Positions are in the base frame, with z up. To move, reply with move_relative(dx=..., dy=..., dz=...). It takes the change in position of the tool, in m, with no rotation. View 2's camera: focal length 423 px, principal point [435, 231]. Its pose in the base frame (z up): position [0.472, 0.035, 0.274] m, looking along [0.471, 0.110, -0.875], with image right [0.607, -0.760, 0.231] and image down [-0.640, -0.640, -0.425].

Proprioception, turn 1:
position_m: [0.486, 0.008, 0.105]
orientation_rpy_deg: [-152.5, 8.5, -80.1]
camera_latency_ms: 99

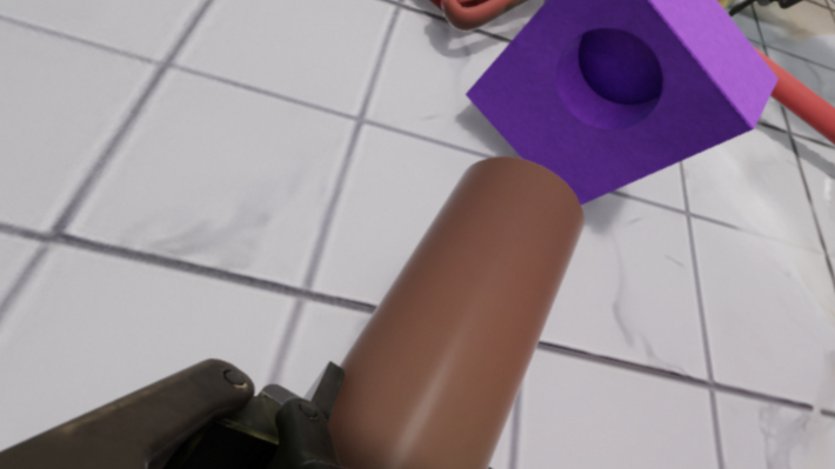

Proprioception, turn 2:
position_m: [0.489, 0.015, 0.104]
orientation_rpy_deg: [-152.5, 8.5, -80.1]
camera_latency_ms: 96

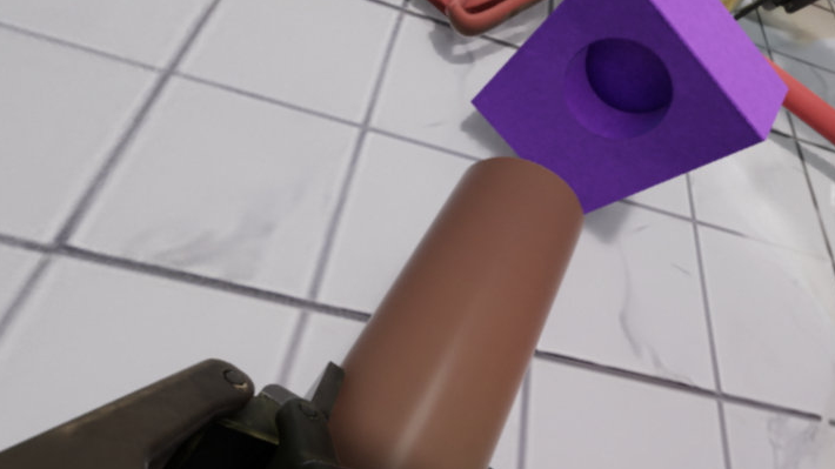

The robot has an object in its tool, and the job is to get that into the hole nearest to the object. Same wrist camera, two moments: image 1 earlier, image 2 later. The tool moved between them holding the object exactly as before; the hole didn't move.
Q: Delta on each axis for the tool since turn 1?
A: [0.003, 0.007, -0.001]
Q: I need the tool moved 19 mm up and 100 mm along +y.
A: move_relative(dx=0.000, dy=0.100, dz=0.019)
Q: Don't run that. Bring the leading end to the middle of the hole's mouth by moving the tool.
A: move_relative(dx=0.107, dy=0.000, dz=0.005)
